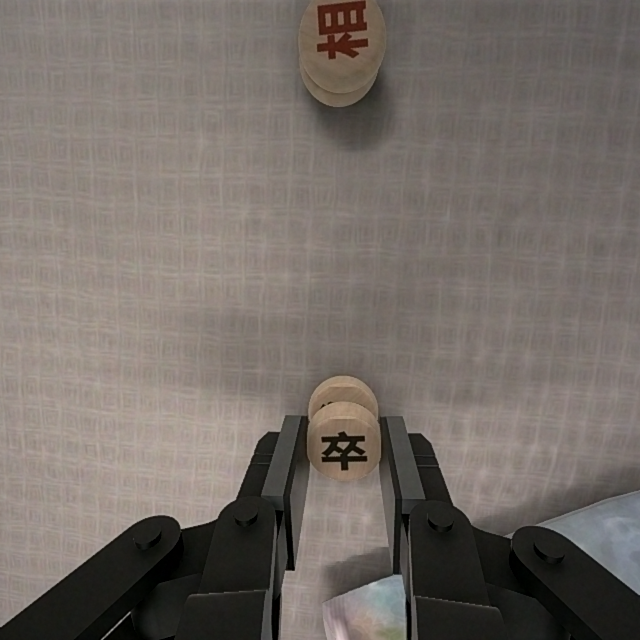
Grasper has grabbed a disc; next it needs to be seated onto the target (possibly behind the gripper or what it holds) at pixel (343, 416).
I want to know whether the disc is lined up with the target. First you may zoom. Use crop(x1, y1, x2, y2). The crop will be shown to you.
crop(280, 350, 430, 500)
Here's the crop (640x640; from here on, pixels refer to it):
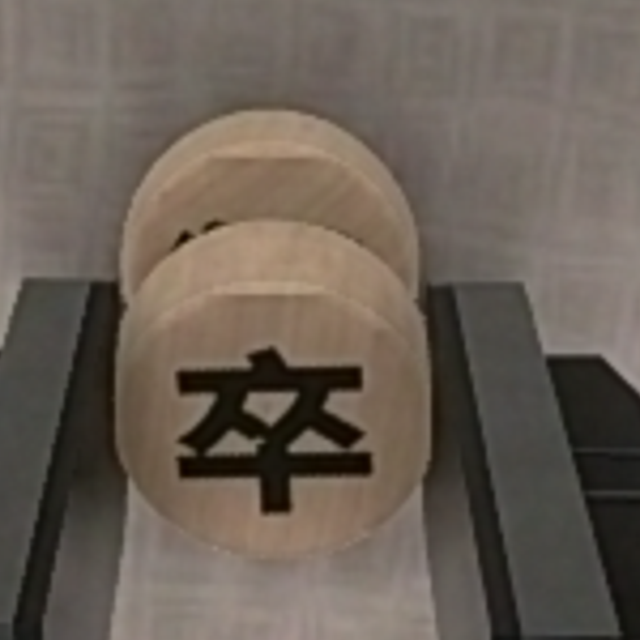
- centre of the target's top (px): [268, 285]
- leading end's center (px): [273, 346]
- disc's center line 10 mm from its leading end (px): [272, 425]
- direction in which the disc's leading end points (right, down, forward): [0.07, -0.30, 0.95]
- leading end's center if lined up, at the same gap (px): [268, 307]
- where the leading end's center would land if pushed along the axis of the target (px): [274, 323]
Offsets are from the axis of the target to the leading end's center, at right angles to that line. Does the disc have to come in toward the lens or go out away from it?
in
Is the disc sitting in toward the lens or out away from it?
out
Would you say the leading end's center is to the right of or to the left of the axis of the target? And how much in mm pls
right, 1 mm
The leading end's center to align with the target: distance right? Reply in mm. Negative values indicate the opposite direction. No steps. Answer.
-1
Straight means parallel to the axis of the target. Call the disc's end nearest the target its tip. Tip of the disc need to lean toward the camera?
No
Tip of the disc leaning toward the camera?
Yes
